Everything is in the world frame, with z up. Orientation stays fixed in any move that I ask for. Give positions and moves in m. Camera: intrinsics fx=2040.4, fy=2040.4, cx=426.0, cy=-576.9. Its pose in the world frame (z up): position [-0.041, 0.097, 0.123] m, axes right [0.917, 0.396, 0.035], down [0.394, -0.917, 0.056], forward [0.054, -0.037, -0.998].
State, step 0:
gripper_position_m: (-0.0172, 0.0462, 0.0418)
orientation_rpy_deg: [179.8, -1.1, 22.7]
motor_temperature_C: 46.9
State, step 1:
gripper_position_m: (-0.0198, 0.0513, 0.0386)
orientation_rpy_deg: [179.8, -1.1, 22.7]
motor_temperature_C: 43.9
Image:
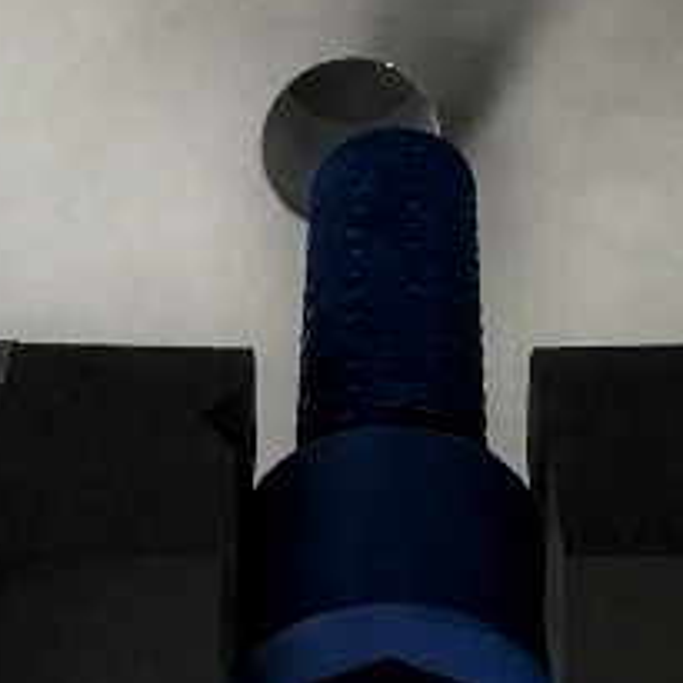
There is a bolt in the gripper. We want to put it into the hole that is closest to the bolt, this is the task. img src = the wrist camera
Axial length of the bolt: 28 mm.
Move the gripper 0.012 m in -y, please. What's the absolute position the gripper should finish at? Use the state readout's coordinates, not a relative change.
(-0.0198, 0.0393, 0.0386)

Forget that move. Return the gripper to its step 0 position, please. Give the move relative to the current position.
(0.0026, -0.0051, 0.0032)
